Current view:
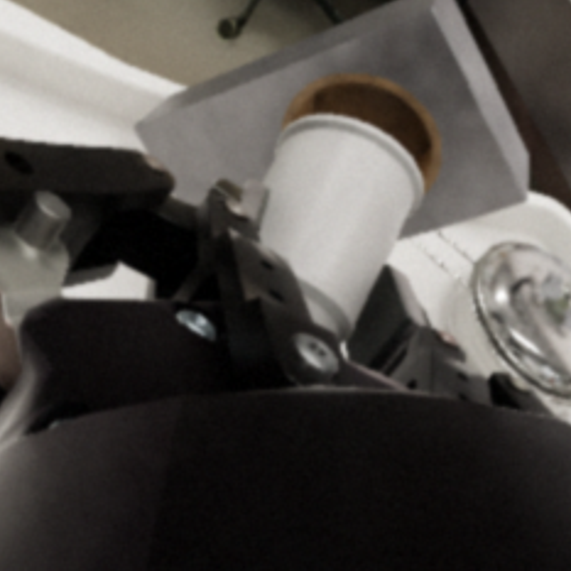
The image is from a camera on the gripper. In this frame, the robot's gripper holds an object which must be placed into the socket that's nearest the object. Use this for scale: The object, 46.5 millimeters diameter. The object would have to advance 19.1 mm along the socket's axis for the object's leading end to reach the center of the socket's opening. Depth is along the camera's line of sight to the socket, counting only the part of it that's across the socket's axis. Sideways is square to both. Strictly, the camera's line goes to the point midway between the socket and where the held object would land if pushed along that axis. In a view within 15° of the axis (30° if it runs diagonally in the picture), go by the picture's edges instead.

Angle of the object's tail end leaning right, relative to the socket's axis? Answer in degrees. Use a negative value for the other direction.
0
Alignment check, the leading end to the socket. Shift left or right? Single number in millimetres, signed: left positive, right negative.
0.3
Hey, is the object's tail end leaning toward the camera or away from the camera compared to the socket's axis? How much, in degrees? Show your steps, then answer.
Leading end at [349, 171]
30 mm back along its center line: [311, 246]
If it were straight, that would be at [320, 229]
The difference has a component of 22.1 px away from the camera
At about 2.71 px/mm, that's 22.1 / 2.71 = 8.2 mm
Its tail end leans asin(8.2 / 30) = 16° that way, so its leading end points toward the camera
=> Away, 16 degrees
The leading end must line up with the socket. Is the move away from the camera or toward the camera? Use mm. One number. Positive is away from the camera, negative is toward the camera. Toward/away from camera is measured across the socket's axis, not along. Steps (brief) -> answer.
Leading end at [349, 171], socket at [359, 147]
Gap along the axis ≈ 19.1 mm
Pushed straight in, it lands at [363, 141]
Its miss has a component of 7.3 px toward the camera
Scale that way ≈ 2.54 px/mm
Offset = 7.3 / 2.54 = 2.9 mm
=> 2.9
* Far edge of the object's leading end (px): [329, 210]
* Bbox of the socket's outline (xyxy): [290, 82, 432, 206]
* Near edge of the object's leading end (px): [371, 124]
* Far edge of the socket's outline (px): [334, 198]
